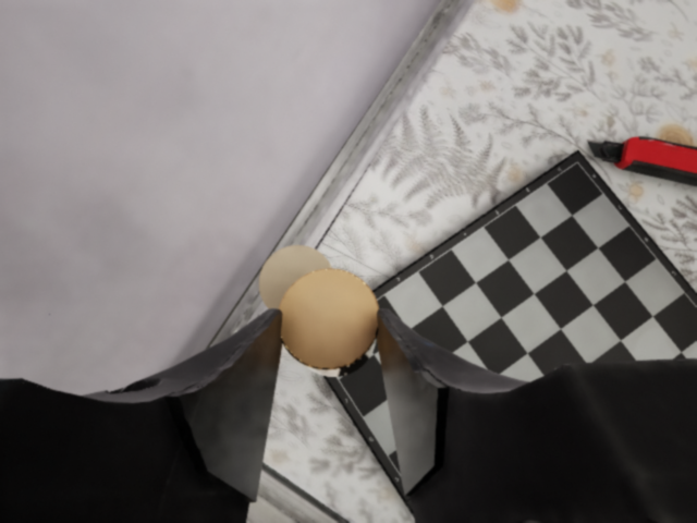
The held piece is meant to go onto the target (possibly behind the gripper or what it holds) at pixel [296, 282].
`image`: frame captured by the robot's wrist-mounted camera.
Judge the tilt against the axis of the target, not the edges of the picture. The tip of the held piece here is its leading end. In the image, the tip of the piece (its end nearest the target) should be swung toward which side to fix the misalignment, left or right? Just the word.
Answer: left
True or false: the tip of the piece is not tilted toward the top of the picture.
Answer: True
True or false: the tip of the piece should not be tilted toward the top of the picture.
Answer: False
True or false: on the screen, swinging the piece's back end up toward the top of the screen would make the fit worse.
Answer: True
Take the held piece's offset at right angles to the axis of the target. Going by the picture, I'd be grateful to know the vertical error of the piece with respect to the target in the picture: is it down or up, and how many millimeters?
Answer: Down, 27.2 mm
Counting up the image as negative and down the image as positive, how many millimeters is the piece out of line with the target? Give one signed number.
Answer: +27.2 mm
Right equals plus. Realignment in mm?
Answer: -22.2 mm
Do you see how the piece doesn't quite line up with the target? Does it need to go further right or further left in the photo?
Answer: It needs to go further left.
